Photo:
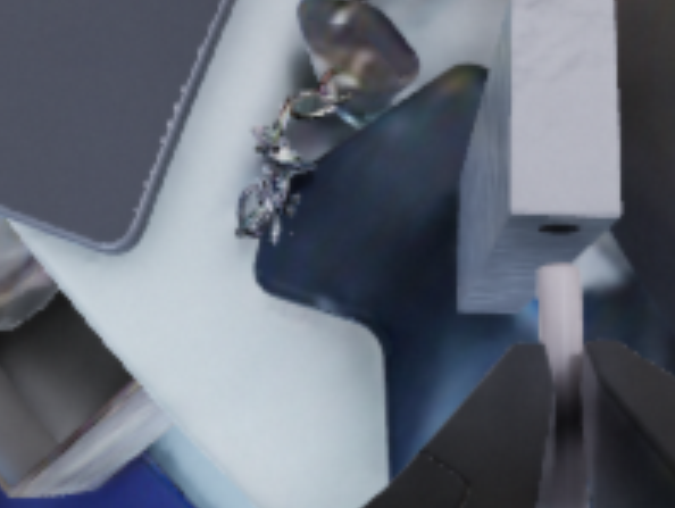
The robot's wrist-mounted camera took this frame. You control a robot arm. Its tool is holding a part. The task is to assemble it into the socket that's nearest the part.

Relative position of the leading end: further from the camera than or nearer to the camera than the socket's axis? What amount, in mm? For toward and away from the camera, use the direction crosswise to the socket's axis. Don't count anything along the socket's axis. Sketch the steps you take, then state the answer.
Leading end at (558, 267), socket at (559, 229)
Gap along the axis ≈ 6.3 mm
Pushed straight in, it lands at (558, 220)
Its miss has a component of 8.4 px nearer to the camera
Scale that way ≈ 1.64 px/mm
Offset = 8.4 / 1.64 = 5.1 mm
So: Nearer, 5.1 mm
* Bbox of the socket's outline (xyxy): [537, 224, 582, 233]
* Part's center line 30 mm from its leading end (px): (565, 500)
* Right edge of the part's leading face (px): (580, 267)
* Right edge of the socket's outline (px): (582, 228)
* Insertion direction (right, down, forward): [0.01, -0.95, 0.32]
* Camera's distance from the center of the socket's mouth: 12.5 cm
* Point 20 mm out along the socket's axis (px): (560, 375)
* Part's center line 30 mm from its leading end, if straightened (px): (558, 499)
